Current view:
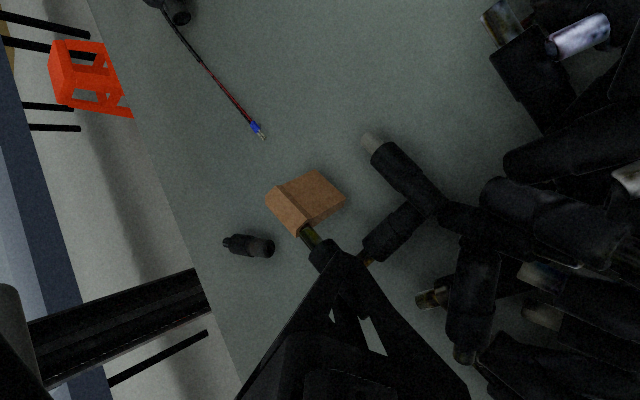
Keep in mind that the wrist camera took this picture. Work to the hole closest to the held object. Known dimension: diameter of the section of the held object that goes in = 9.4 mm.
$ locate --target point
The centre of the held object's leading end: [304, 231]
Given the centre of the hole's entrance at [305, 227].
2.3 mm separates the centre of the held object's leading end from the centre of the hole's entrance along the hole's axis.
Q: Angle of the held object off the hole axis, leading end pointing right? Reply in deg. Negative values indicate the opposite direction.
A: 2.2
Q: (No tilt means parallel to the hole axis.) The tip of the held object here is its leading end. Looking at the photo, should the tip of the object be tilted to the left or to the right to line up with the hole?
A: To the left.
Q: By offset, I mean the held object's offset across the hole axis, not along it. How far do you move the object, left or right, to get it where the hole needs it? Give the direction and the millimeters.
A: 2 mm right
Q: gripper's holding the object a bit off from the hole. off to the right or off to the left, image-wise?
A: to the left
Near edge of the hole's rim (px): [303, 225]
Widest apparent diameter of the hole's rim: 17 px
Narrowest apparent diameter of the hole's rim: 6 px
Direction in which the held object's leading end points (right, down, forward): [-0.62, -0.66, 0.42]
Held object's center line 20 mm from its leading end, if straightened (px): [327, 255]
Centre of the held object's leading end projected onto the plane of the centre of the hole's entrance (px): [302, 228]
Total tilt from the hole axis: 2.2 degrees
